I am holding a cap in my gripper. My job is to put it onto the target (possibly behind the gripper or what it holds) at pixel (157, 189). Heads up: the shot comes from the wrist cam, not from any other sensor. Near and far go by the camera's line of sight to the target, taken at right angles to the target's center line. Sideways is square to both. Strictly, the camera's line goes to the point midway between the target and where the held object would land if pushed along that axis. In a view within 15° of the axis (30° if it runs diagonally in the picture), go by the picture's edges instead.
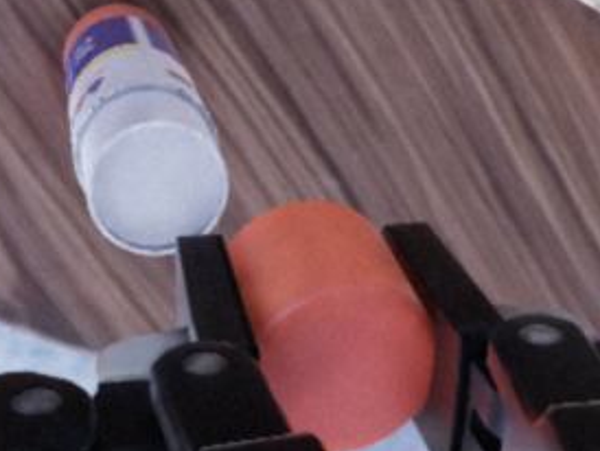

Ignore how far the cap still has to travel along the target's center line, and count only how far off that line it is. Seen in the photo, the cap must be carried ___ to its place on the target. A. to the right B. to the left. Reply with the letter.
B

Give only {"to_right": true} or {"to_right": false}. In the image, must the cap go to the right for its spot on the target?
{"to_right": false}

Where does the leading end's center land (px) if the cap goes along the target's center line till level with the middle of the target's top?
(266,214)

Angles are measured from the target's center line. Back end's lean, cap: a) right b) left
b

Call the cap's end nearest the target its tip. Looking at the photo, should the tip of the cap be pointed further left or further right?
It should be pointed further left.

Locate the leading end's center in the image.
(303,282)

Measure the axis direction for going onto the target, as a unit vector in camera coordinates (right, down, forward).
[-0.06, -0.21, 0.97]

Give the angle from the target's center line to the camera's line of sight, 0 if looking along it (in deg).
21 degrees

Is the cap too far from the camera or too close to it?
Too far from the camera, by 11.8 mm.

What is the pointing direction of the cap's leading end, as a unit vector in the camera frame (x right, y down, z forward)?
[-0.06, -0.29, 0.95]

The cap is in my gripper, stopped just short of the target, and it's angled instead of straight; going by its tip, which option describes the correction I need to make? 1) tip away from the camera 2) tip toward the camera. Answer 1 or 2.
1

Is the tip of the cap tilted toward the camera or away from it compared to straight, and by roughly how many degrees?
Toward the camera, 4°

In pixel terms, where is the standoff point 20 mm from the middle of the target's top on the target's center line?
(171,234)

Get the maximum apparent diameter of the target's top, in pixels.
143 px

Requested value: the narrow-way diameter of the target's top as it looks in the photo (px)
133 px
